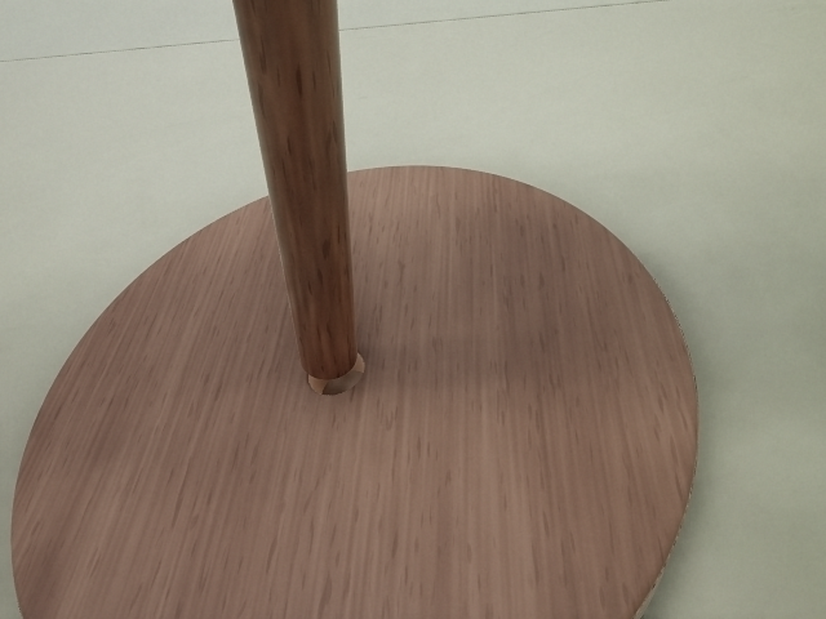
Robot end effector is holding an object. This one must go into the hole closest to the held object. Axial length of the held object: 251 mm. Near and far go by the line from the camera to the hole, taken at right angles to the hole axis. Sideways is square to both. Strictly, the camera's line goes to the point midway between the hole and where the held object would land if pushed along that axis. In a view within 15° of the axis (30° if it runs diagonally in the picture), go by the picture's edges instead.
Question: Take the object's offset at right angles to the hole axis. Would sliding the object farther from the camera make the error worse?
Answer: No

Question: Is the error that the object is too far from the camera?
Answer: No

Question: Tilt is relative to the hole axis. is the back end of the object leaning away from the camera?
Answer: no

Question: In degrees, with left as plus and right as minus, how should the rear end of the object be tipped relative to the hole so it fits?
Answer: +11°

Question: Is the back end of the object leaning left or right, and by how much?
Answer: Right, 11°

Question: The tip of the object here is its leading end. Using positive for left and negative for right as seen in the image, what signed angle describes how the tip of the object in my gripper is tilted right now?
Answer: 11°
